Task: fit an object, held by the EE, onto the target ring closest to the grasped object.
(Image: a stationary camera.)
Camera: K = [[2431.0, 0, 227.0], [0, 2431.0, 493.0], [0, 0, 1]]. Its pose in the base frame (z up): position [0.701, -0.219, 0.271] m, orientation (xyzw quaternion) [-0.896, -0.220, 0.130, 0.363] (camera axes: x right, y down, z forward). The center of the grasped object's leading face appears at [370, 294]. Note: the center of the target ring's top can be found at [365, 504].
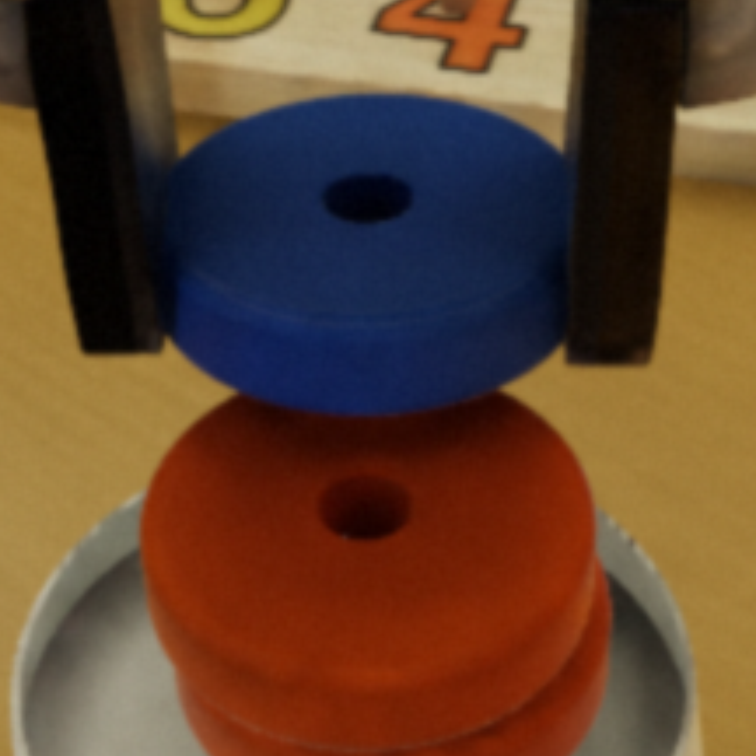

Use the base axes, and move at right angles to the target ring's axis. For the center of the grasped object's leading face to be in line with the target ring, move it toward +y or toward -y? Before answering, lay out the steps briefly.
Move to the right ≈ -1.2 mm, along [0.88, 0.48, 0.00]
Move further from the camera ≈ -21.5 mm, along [-0.48, 0.88, 0.00]
y: -1.2 × 0.48 + -21.5 × 0.88 = -19.5 mm
Final answer: -y
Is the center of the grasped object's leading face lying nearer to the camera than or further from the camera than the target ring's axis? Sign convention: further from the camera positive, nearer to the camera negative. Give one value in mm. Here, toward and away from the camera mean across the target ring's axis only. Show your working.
Lower end at [370, 294], target ring at [365, 504]
Gap along the axis ≈ 4.2 mm
Pushed straight on, it lands at [371, 330]
Its miss has a component of 172.9 px further from the camera
Scale that way ≈ 8.06 px/mm
Offset = 172.9 / 8.06 = 21.5 mm
Final answer: +21.5
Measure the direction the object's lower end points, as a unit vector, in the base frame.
[0.04, -0.10, -0.99]
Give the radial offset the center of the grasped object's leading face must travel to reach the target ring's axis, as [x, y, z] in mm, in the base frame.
[9.2, -19.4, 0.0]
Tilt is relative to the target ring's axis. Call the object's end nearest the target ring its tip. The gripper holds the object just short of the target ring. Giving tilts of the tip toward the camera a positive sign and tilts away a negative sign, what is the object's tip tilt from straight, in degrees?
+6°
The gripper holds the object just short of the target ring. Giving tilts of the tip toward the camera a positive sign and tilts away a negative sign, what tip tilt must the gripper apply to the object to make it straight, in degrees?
-6°
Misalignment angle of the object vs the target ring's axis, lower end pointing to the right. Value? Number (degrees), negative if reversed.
-1
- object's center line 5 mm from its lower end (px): [369, 245]
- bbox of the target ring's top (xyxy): [138, 353, 591, 675]
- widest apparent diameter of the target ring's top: 454 px
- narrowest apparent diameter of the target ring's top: 321 px
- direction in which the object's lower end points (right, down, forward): [0.06, 0.78, 0.63]
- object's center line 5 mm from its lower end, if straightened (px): [368, 249]
